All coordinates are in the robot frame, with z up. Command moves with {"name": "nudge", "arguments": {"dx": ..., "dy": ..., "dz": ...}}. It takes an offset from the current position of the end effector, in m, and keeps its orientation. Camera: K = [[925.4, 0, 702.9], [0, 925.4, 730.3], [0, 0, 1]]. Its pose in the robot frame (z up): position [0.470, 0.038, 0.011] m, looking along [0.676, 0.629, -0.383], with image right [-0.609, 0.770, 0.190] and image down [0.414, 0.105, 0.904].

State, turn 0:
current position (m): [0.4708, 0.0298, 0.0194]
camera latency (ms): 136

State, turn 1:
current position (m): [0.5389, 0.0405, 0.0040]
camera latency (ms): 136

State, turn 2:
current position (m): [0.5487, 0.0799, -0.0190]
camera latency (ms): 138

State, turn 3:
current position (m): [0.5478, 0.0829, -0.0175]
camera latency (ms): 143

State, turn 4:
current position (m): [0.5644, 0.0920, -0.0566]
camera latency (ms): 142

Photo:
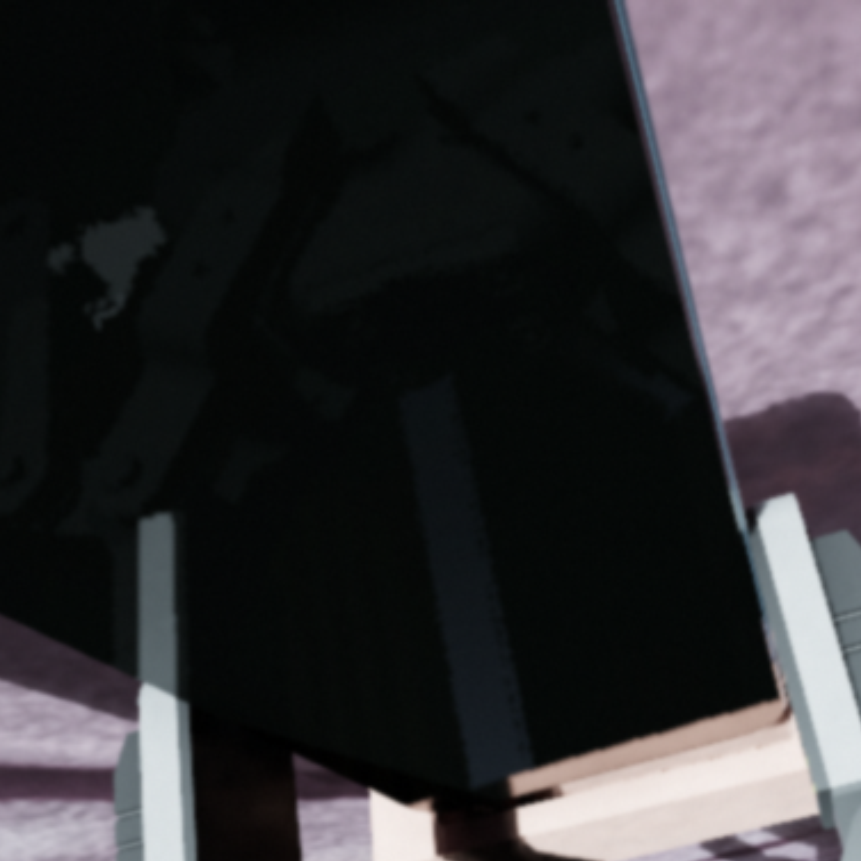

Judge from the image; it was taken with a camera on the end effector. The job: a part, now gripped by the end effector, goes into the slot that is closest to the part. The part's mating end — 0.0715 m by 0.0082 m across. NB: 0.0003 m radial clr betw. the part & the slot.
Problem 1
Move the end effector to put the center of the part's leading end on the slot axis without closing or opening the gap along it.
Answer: {"name": "nudge", "arguments": {"dx": 0.0000, "dy": 0.0000, "dz": 0.0001}}
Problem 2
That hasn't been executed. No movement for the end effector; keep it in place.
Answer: {"name": "nudge", "arguments": {"dx": 0.0000, "dy": 0.0000, "dz": 0.0000}}
